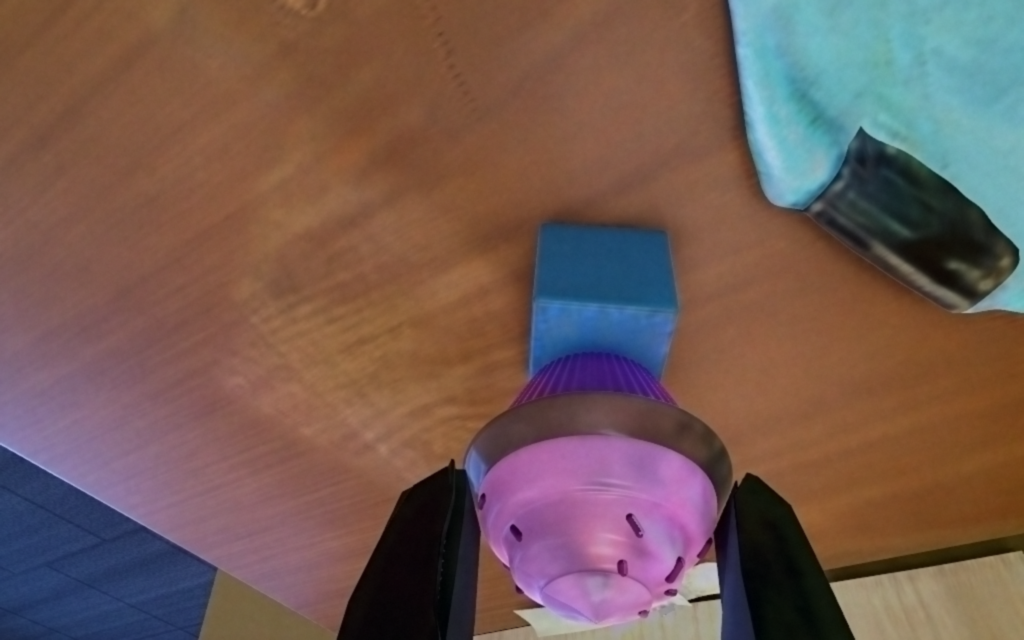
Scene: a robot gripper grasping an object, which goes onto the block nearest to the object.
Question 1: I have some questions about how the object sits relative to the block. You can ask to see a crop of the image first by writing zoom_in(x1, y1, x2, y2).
zoom_in(290, 80, 850, 640)
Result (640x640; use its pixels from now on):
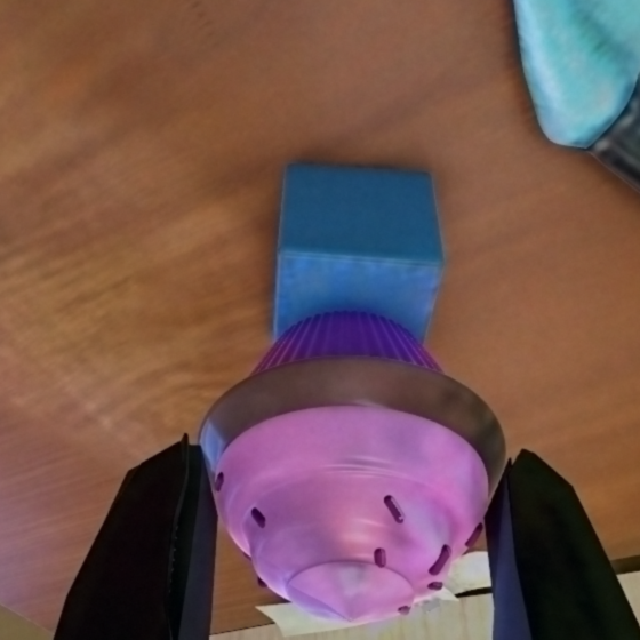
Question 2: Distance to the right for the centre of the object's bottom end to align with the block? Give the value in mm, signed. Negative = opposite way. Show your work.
Leading end at (346, 358), block at (344, 363)
Gap along the axis ≈ 1.9 mm
Pushed straight on, it lands at (346, 351)
Its miss has a component of 1.4 px to the right
Scale that way ≈ 4.92 px/mm
Offset = 1.4 / 4.92 = 0.3 mm
Answer: -0.3
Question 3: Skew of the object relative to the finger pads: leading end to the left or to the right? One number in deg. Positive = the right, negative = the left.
-1
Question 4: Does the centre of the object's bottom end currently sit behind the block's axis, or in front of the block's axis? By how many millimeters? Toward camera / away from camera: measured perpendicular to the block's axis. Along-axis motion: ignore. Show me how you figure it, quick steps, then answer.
Leading end at (346, 358), block at (344, 363)
Gap along the axis ≈ 1.9 mm
Pushed straight on, it lands at (346, 351)
Its miss has a component of 12.4 px toward the viewer
Scale that way ≈ 3.2 px/mm
Offset = 12.4 / 3.2 = 3.9 mm
Answer: 3.9 mm in front
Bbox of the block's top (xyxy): [266, 250, 447, 451]
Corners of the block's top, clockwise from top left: (276, 250), (447, 262), (397, 451), (266, 441)
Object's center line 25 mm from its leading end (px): (348, 465)
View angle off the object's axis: 48°
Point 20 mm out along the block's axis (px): (345, 445)
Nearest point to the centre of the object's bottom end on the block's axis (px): (344, 371)
